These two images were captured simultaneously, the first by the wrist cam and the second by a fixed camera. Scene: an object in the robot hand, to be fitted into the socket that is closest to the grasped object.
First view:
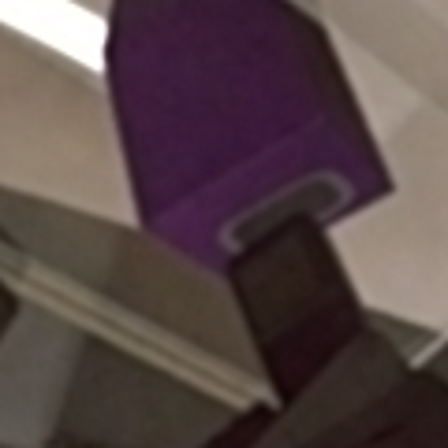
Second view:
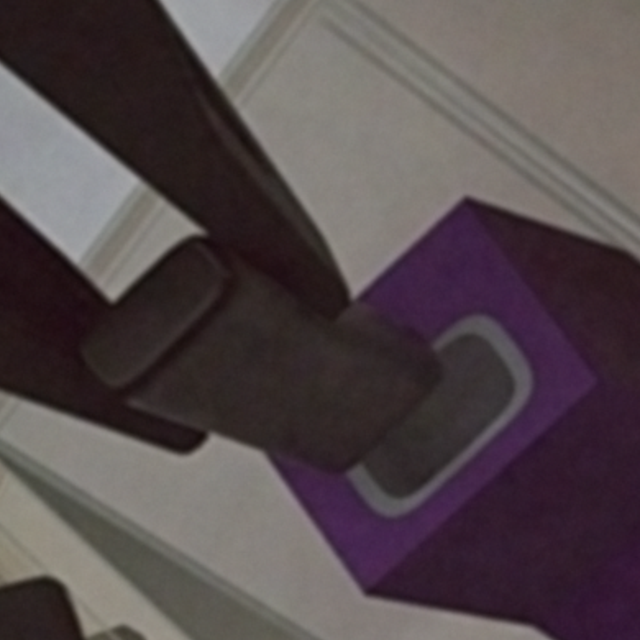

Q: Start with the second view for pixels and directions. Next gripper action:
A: Swing the object's back end 3.1 degrees down in the image and 4.2 degrees away from the camera, pivoting on its leading end. Twist it 2.3 degrees clockwise, as seen from its back end. Shift the object 4.4 mm toward the camera. Then push it straight in.
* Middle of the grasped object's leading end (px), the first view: (270,242)
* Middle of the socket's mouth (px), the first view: (285,215)
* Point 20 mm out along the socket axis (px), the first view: (318,312)
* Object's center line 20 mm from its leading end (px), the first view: (314,340)
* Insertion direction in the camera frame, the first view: [-0.27, -0.87, 0.40]
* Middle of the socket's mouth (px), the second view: (434,416)
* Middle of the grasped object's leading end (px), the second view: (375,403)
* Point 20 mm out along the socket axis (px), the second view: (351,394)
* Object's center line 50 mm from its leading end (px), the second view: (188,327)
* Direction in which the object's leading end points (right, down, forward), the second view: [0.34, 0.16, 0.93]
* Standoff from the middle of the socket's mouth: 5.8 mm
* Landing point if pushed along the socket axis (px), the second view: (398,409)
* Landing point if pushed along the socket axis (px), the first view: (261,215)

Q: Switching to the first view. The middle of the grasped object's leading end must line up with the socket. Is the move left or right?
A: Right

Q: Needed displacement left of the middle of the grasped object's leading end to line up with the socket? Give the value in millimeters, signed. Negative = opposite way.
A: -3.8

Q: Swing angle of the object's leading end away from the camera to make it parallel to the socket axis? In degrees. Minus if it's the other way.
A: -0.3

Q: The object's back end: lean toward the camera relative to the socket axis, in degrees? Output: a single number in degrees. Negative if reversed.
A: +0.3
